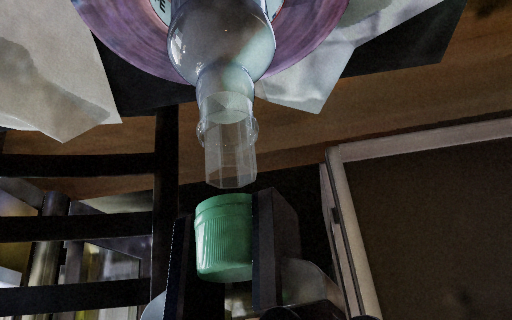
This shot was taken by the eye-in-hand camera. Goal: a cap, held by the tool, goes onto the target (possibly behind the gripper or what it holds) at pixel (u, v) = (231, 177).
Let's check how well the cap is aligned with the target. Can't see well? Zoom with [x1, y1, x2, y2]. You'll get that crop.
[140, 110, 340, 310]
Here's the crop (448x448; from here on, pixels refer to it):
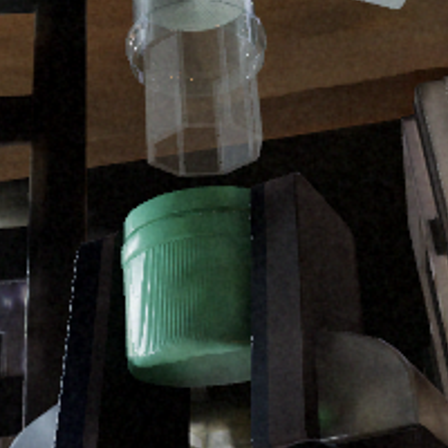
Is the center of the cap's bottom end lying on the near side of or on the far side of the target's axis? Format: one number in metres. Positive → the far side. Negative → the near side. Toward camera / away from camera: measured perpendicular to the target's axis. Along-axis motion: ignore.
-0.005
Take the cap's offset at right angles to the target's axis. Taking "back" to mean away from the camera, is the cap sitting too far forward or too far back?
too far forward
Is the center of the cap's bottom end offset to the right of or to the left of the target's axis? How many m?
Left, 0.001 m
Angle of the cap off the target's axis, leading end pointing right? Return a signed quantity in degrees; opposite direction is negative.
-1
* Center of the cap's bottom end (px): (205, 220)
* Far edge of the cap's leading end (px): (207, 248)
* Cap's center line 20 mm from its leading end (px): (215, 349)
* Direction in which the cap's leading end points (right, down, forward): [-0.11, -0.86, 0.50]
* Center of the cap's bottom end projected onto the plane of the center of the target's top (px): (199, 138)
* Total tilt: 1°
